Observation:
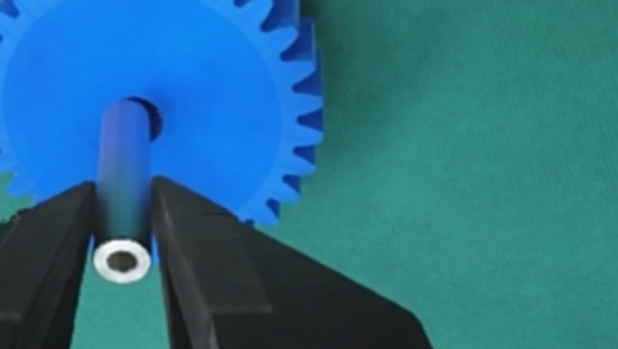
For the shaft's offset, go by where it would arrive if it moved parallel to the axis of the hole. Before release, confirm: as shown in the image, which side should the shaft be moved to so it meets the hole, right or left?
Right
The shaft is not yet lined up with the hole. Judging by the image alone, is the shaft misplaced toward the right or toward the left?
Toward the left
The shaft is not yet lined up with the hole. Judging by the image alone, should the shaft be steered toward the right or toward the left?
Toward the right
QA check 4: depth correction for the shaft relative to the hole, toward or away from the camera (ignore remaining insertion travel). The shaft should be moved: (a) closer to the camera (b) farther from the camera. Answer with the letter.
b
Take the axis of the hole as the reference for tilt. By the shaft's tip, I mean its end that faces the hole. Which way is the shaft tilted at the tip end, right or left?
Left
